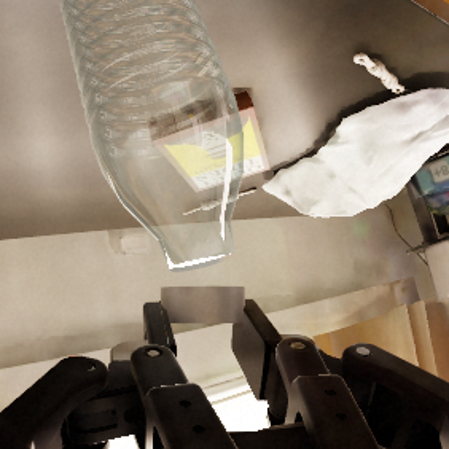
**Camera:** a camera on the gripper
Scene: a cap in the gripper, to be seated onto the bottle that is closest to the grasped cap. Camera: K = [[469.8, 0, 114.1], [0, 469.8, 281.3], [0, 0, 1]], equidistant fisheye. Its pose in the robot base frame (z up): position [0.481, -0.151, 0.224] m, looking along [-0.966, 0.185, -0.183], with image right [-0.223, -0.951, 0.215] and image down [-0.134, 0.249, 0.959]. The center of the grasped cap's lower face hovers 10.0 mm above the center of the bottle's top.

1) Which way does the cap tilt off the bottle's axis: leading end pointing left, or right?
right
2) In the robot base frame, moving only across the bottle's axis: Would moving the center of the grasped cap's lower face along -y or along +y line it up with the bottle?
-y
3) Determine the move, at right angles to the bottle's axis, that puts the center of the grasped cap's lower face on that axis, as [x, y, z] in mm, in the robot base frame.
[-6.9, -2.3, 0.0]
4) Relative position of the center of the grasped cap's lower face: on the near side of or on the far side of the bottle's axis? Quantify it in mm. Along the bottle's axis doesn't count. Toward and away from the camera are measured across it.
Unclear from this view: somewhere between 13 mm to the near side and 1 mm to the far side. A closer look or another angle would help.
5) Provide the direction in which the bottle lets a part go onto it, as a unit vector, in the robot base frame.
[0.00, 0.00, -1.00]
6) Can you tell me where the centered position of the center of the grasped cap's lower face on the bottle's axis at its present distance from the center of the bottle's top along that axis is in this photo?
[209, 288]
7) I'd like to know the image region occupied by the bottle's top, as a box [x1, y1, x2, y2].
[169, 250, 235, 272]
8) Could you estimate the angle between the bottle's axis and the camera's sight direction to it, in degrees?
80
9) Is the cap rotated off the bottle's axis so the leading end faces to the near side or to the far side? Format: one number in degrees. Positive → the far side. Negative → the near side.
-5
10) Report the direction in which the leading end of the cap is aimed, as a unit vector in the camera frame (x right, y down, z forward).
[0.00, -1.00, 0.04]
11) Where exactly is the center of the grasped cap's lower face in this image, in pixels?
[202, 287]
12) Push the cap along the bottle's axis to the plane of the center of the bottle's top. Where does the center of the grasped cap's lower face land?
[195, 260]
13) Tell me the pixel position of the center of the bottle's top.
[202, 261]
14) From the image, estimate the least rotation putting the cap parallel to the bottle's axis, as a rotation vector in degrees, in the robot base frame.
[14, 5, 0]
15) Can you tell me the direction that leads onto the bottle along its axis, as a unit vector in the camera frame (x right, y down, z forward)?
[-0.22, -0.96, 0.18]
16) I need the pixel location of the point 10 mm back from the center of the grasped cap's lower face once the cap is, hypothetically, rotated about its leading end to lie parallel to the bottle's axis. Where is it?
[209, 315]
